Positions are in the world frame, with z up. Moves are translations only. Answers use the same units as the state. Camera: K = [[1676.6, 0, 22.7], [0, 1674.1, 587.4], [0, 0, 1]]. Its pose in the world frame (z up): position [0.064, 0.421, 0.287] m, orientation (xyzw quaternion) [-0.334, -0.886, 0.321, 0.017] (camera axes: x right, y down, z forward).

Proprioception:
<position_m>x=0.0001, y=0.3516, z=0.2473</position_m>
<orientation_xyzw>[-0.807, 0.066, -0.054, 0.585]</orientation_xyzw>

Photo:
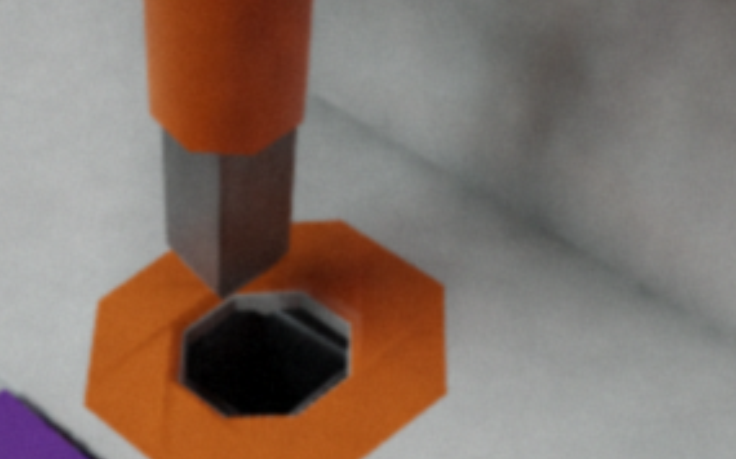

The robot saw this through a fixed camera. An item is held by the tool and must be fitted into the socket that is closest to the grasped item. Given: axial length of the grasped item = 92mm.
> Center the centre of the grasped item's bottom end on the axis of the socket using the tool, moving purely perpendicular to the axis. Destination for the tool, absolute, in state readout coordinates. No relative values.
x=0.0015, y=0.3574, z=0.2473
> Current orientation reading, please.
[-0.807, 0.066, -0.054, 0.585]
